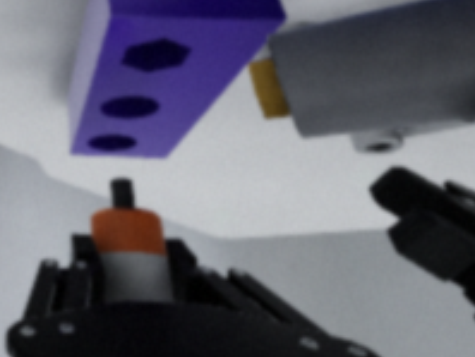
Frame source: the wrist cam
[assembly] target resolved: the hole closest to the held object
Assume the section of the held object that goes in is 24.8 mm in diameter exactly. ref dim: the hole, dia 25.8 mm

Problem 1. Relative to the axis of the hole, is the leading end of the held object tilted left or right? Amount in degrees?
0°
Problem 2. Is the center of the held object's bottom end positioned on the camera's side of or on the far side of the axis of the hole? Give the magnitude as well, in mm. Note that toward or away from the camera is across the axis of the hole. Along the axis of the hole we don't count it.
Unclear from this view: somewhere between 4.0 mm to the camera's side and 8.0 mm to the far side. I'd look again from closer, or from another side.
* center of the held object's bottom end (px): (121, 180)
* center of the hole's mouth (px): (129, 108)
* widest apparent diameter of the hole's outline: 60 px
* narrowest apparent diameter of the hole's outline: 22 px
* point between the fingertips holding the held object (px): (124, 255)
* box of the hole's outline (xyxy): [100, 96, 159, 118]
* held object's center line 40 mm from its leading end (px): (133, 294)
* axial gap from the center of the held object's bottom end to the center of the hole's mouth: 31.8 mm
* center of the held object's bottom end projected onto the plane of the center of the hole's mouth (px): (113, 107)
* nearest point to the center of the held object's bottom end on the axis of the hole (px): (138, 181)
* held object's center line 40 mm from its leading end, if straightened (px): (132, 294)
